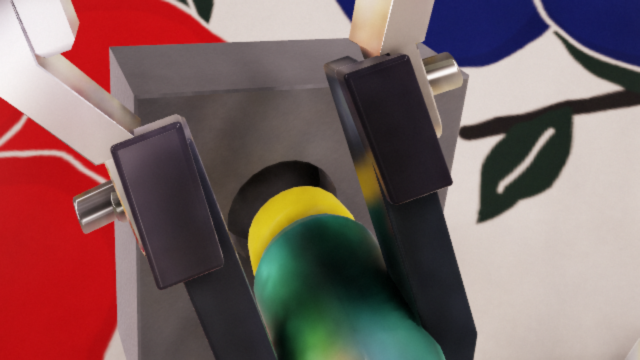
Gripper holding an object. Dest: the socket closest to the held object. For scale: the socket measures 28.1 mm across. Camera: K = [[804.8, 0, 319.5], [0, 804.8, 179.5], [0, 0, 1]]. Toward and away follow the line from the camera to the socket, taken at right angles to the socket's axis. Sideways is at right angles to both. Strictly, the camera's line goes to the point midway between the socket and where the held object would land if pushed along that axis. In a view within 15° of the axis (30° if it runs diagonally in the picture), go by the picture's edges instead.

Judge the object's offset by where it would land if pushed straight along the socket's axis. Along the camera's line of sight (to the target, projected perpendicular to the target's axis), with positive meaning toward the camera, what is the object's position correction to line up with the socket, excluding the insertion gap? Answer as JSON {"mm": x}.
{"mm": -2.0}

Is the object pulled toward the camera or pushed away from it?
pulled

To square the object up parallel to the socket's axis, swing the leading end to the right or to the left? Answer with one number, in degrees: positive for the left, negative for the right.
2.9

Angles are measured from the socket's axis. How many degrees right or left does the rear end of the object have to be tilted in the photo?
2.9° right.

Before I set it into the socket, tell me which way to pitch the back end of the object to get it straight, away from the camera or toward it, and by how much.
Toward the camera by 3.7°

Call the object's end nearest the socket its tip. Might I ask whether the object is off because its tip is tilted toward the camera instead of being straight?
Yes
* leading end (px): [293, 225]
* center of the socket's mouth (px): [283, 214]
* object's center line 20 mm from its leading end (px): [326, 280]
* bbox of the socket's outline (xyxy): [227, 160, 337, 265]
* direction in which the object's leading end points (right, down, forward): [-0.36, -0.53, 0.77]
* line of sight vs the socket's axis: 36.8 deg
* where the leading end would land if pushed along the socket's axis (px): [281, 207]
